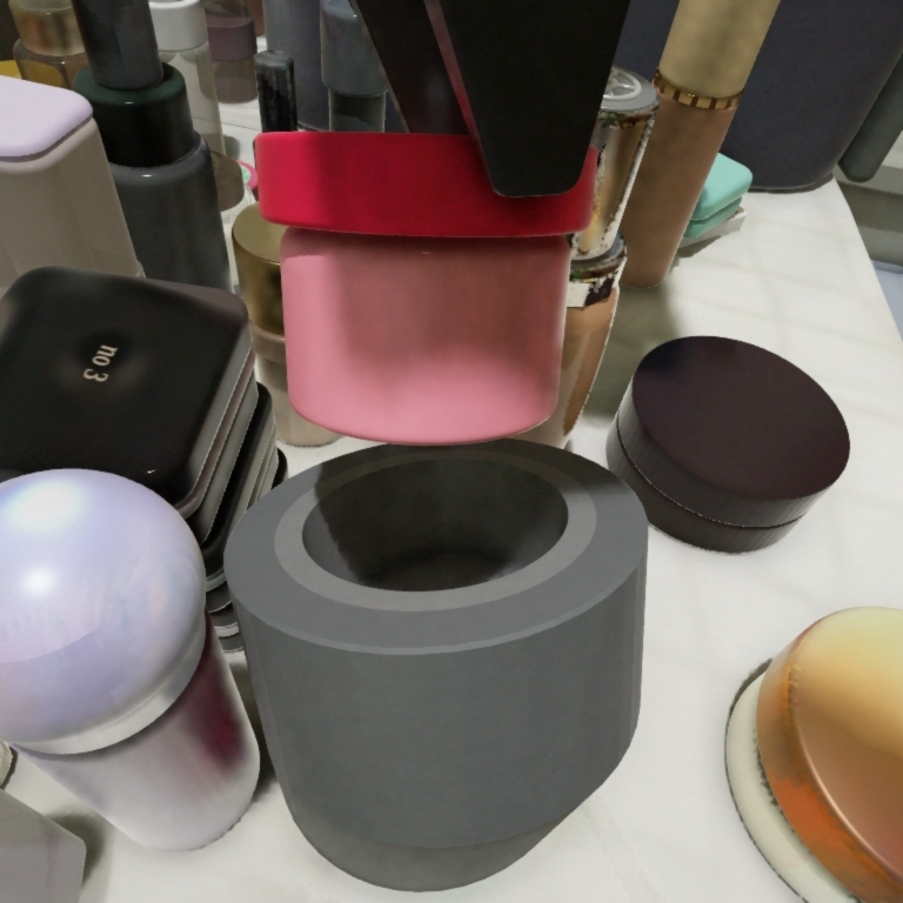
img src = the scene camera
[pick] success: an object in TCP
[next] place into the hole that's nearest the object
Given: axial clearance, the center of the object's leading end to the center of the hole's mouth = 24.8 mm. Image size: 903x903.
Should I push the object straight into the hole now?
Not yet. Swing the object's rear end 6.1° to the left, pivoting on its leading end. Then push it straight in.
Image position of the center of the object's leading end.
(424, 398)
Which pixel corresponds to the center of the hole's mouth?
(435, 513)
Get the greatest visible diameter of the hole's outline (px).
267 px
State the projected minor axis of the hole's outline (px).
130 px
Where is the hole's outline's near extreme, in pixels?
(442, 590)
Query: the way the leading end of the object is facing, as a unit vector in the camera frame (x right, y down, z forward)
[-0.03, 0.92, 0.38]
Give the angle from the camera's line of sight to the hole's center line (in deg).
61.4°
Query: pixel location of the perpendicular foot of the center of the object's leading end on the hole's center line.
(424, 397)
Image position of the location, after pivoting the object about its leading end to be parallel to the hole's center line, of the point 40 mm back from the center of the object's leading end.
(402, 167)
